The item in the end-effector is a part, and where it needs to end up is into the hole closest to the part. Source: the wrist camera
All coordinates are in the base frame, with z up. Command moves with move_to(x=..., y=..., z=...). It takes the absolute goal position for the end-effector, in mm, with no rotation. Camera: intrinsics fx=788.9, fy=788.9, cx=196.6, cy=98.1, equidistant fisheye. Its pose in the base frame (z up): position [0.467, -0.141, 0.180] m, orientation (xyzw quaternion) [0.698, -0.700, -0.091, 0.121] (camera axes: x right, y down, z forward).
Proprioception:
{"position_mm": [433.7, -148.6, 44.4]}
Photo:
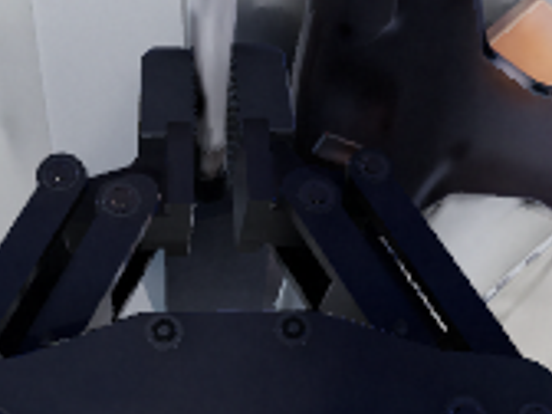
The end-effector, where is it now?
[433.7, -148.6, 44.4]
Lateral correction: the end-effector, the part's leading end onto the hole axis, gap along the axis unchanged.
move_to(x=434.8, y=-149.3, z=41.6)
